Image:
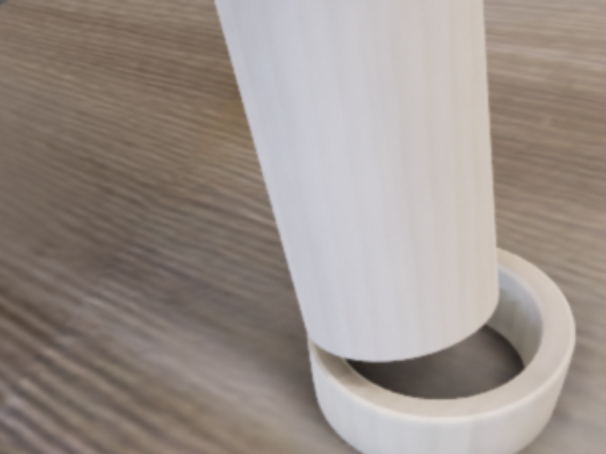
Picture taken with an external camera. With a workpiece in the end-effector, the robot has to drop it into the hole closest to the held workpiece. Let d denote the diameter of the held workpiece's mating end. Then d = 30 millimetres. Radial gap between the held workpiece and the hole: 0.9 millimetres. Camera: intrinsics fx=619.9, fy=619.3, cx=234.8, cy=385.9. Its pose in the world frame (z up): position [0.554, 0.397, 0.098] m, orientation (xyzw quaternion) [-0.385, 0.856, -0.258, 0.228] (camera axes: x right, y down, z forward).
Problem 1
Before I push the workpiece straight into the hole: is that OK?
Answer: Not yet. Tilt the workpiece's top 9° right and 11° closer to the camera, pivoting on its leading end. Shift the workpiece 5.9 mm right and 2.0 mm farther from the camera. Then push it straight in.
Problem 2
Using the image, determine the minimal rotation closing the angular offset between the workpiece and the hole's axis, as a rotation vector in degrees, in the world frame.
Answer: [-3, -14, 0]
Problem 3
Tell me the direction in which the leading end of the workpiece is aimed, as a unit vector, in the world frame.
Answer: [-0.24, 0.05, -0.97]
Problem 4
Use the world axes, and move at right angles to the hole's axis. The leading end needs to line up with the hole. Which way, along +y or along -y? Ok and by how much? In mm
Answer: 5.3 mm -y
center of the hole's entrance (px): (434, 318)
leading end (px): (397, 303)
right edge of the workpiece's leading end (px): (498, 291)
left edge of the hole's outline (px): (332, 317)
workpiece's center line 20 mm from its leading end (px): (377, 185)
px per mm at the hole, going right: 6.3
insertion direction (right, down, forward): [0.19, 0.62, 0.76]
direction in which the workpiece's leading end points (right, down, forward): [0.29, 0.76, 0.58]
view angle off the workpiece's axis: 58°
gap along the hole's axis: 5.3 mm
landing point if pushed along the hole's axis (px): (396, 326)
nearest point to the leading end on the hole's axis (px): (435, 295)
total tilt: 14°
